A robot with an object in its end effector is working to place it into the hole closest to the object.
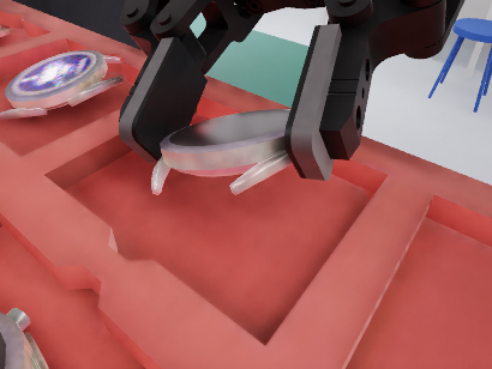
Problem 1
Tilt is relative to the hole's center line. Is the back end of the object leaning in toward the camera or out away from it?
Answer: away

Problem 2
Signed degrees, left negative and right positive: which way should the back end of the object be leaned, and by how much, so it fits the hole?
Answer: +10°

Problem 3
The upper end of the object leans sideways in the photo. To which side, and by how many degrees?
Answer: Left, 10°

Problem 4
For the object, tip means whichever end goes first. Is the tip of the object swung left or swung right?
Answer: It's swung right.

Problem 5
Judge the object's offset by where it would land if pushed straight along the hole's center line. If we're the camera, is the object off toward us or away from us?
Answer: toward us

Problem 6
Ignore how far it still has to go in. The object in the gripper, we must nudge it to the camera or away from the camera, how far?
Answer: Away from the camera, 6.4 mm.

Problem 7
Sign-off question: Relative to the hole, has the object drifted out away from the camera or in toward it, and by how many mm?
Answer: In toward the camera, 6.4 mm

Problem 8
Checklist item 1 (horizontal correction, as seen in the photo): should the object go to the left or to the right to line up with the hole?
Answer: Left
